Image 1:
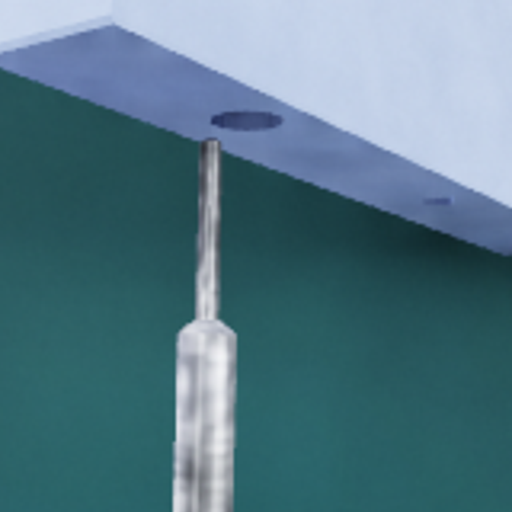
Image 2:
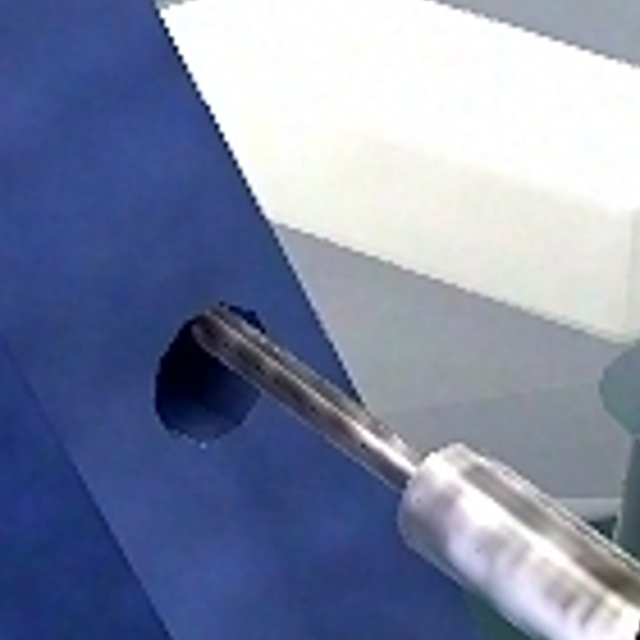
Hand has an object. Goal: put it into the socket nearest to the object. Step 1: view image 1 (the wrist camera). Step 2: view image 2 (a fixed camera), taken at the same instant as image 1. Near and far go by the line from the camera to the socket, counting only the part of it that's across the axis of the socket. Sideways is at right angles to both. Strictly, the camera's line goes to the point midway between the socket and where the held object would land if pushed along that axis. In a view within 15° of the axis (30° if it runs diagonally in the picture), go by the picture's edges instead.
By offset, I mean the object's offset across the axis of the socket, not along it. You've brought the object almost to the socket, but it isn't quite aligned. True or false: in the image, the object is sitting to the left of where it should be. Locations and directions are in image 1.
True

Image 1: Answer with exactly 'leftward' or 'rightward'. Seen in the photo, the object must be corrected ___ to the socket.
rightward

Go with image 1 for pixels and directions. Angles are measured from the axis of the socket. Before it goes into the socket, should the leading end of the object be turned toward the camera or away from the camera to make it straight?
away

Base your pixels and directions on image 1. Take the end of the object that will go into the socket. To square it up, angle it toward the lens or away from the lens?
Away from the lens

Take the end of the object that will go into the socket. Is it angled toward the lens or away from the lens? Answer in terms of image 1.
Toward the lens

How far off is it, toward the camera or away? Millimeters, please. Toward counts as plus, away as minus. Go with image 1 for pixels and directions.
+4.6 mm
